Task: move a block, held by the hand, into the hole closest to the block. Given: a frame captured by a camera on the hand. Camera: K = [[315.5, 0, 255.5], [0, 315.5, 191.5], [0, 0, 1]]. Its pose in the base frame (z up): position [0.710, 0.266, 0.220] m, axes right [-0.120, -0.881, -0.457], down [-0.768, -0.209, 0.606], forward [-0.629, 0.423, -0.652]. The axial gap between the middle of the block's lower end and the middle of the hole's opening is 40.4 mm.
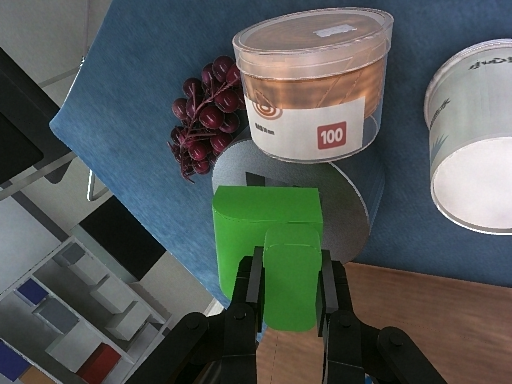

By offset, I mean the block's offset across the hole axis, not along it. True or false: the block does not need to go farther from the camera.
False

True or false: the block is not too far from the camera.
True

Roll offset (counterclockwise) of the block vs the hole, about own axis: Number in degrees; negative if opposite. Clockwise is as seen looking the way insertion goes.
2

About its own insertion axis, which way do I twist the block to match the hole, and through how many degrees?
Clockwise, through 2 degrees.

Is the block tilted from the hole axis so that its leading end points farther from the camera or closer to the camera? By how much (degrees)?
farther, 22°

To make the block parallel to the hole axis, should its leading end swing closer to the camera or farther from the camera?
closer

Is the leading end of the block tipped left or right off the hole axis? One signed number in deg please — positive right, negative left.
-14

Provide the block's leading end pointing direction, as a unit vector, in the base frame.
[-0.21, 0.38, -0.90]

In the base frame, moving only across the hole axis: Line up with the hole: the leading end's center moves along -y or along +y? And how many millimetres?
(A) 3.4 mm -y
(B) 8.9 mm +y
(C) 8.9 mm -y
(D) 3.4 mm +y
B

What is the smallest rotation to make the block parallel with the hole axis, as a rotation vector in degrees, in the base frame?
[-23, -13, 0]

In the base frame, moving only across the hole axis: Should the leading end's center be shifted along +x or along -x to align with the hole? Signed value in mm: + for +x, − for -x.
-24.1

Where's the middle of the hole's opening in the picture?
x=282, y=211

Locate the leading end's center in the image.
x=267, y=227

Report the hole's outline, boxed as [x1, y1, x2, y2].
[245, 171, 323, 249]

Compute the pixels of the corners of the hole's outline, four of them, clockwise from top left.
x=245, y=171, x=323, y=193, x=316, y=249, x=250, y=226

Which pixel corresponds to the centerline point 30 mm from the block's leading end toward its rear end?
x=264, y=257

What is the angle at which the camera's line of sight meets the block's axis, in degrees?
34°

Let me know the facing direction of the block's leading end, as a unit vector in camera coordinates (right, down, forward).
[0.10, -0.46, 0.88]

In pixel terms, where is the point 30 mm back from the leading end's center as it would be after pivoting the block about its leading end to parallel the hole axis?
x=245, y=262

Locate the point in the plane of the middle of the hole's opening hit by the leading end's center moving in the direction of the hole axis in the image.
x=291, y=190
